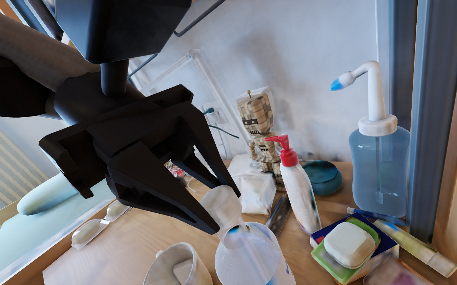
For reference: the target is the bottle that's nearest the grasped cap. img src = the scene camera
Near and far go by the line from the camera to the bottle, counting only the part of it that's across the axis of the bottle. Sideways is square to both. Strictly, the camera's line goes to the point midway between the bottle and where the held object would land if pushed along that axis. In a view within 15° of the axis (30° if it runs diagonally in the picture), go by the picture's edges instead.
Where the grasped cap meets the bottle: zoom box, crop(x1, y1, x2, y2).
crop(190, 160, 290, 260)
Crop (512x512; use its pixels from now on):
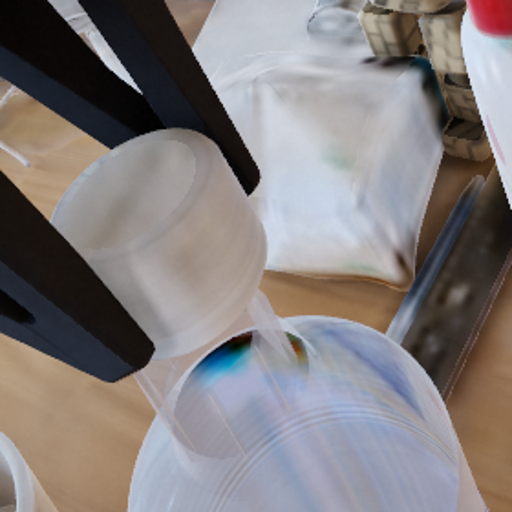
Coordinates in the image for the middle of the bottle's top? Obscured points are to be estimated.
(195, 328)
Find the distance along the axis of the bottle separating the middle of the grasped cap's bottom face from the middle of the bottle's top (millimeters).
8 mm
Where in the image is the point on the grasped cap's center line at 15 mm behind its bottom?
(143, 211)
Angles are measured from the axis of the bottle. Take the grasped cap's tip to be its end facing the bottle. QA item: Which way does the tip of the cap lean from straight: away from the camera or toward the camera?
The tip leans 4° toward the camera.
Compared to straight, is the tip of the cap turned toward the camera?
Yes
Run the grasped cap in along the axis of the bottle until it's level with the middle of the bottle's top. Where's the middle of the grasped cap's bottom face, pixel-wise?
(204, 316)
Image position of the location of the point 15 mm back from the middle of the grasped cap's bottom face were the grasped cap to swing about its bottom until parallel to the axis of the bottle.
(147, 214)
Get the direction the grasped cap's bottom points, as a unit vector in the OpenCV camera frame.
[0.42, 0.85, 0.32]
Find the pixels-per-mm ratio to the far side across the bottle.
5.0
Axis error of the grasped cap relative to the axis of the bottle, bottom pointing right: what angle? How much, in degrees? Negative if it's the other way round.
+1
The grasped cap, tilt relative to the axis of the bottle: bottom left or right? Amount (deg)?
right, 1 degree
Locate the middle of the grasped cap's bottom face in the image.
(185, 283)
